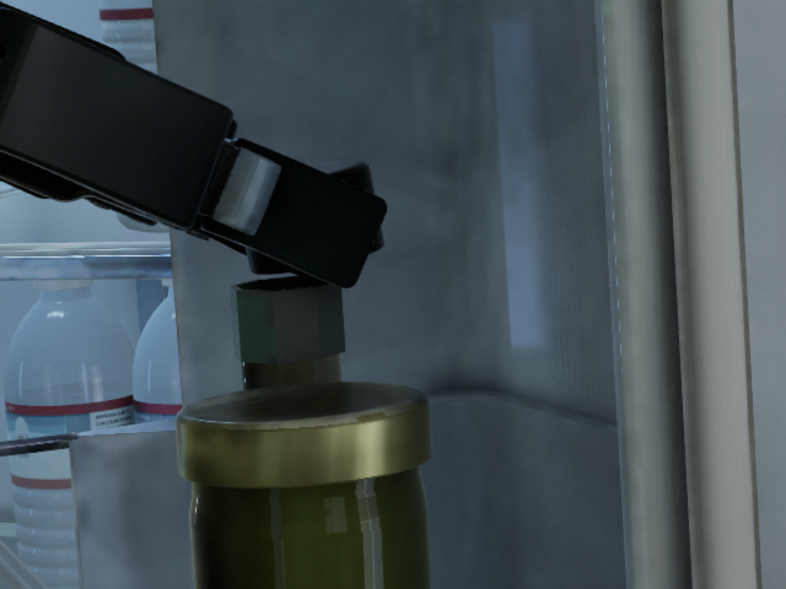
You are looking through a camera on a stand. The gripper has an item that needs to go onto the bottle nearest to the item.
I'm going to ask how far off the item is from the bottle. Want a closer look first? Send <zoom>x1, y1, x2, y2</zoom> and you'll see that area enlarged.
<zoom>190, 140, 470, 420</zoom>
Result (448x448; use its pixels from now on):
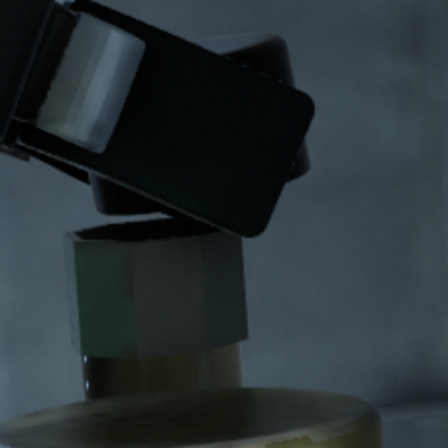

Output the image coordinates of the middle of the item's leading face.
[204, 191]

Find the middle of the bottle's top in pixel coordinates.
[151, 228]

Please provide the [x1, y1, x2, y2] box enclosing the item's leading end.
[96, 167, 311, 216]

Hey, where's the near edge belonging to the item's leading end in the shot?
[206, 206]

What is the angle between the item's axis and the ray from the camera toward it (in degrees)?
82.7

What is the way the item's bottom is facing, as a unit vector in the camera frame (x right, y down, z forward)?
[0.18, 0.97, 0.14]

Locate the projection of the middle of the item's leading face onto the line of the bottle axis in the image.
[149, 196]

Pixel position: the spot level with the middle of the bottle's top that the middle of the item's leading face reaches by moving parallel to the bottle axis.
[206, 224]

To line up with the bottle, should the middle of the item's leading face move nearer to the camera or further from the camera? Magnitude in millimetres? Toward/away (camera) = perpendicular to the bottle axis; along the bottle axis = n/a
Can't tell exactly from this view: somewhere between 4 mm nearer and 8 mm further. A closer look or another angle would help.

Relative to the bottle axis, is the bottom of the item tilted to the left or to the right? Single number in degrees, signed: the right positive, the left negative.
7.3

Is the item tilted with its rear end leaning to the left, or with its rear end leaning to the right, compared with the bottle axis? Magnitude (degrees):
7.3 degrees left

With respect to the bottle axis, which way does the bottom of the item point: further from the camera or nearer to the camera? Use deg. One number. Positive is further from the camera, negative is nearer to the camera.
1.4

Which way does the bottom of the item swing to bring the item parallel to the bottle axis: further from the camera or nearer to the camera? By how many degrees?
1.4 degrees nearer

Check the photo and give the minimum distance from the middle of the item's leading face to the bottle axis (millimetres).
8
